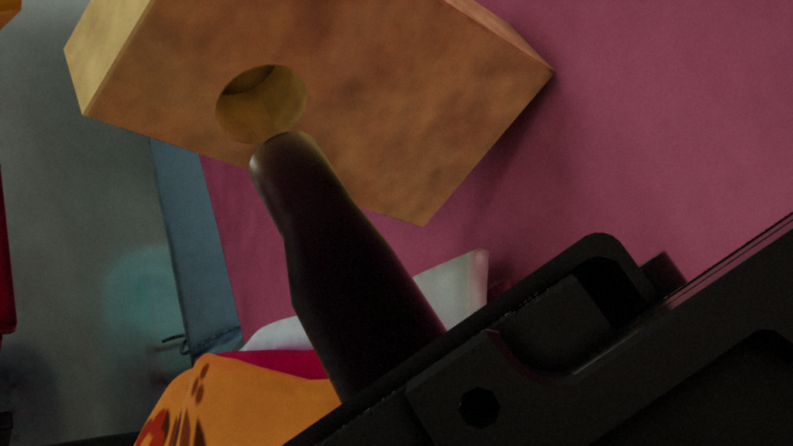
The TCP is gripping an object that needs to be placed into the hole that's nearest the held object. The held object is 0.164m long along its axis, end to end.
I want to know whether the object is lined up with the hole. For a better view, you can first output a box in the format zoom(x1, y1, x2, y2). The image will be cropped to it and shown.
zoom(60, 0, 440, 380)
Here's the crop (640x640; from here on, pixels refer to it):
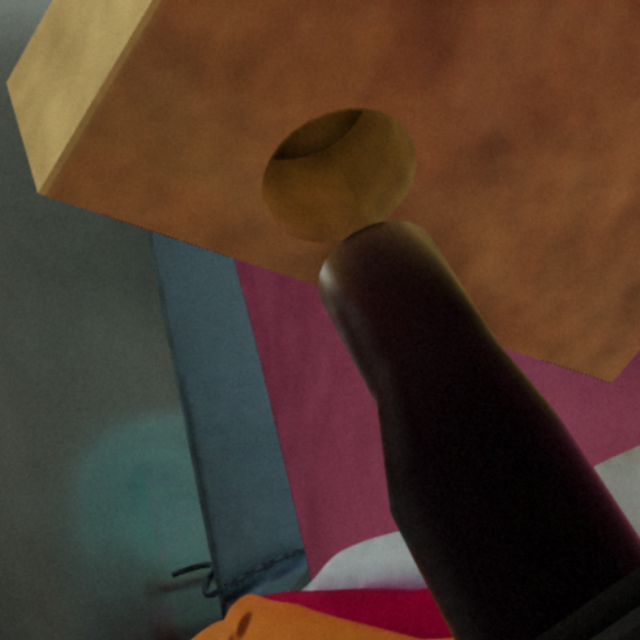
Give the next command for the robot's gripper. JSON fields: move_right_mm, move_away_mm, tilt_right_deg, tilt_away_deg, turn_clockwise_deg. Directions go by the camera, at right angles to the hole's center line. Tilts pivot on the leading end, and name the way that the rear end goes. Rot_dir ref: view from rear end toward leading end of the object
{"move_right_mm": 1.6, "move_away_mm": -0.6, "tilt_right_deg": 0, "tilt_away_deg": -2, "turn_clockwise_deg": 0}
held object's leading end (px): (376, 267)
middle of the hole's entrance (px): (340, 177)
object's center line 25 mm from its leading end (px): (441, 390)
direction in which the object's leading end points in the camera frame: [-0.42, -0.68, 0.60]
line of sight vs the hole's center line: 39°
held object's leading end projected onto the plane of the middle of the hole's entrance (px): (332, 185)
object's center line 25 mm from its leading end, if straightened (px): (439, 387)
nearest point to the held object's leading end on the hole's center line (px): (384, 260)
